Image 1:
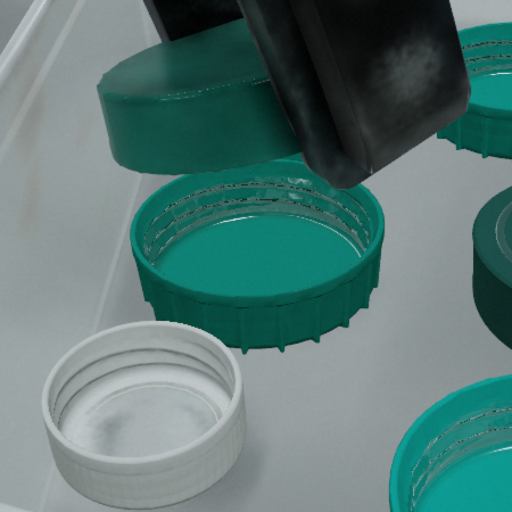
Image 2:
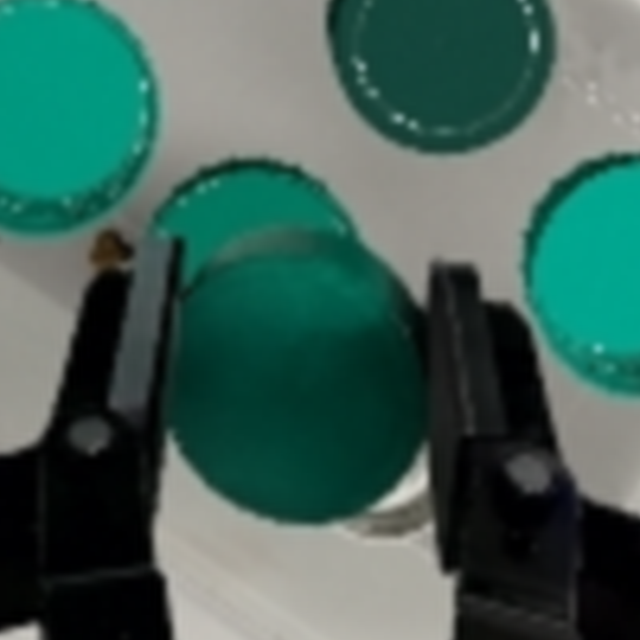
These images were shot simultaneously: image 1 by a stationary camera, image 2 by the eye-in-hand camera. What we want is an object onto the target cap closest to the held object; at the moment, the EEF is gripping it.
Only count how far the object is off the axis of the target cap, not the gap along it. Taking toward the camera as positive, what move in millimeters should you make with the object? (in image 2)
3.9 mm
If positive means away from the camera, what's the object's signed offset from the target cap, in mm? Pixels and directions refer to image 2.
+3.9 mm
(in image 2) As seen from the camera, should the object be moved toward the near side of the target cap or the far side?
near
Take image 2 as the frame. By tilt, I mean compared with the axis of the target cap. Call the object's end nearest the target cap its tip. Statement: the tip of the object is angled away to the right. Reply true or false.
true
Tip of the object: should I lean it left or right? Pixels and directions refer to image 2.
Left.
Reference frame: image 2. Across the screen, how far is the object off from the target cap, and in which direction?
6.7 mm to the right
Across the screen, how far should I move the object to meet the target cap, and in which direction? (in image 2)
6.7 mm to the left
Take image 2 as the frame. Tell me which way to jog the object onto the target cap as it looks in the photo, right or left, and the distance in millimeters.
Left, 6.7 millimeters
